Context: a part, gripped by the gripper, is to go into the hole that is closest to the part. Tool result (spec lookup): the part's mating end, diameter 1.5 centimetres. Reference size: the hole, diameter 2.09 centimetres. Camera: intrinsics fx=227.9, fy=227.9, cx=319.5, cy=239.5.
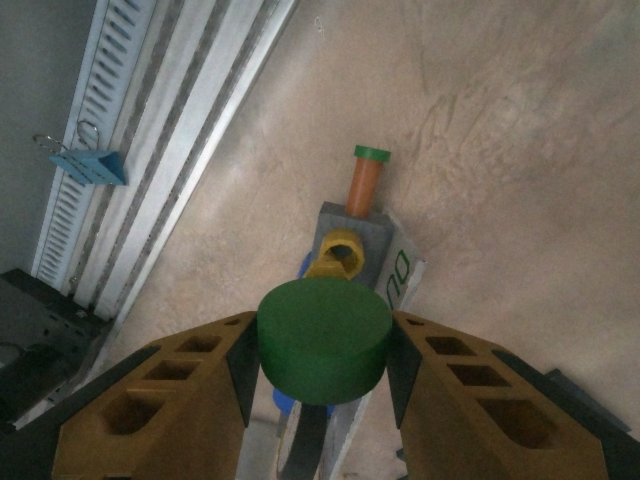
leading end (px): (326, 265)
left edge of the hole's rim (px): (323, 258)
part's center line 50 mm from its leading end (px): (324, 312)
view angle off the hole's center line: 27°
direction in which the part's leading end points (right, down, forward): [0.05, -0.29, 0.95]
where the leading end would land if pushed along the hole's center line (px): (327, 262)
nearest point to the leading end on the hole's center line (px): (340, 263)
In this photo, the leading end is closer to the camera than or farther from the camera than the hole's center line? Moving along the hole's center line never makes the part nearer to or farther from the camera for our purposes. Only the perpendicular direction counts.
farther
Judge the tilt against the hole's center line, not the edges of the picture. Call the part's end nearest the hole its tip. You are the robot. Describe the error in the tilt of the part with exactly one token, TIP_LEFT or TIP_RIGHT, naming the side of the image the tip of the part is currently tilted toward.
TIP_LEFT
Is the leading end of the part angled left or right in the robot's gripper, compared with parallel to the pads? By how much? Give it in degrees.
right, 1°
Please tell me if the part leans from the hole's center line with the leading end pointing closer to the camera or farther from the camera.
farther
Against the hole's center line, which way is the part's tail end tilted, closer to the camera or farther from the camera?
closer
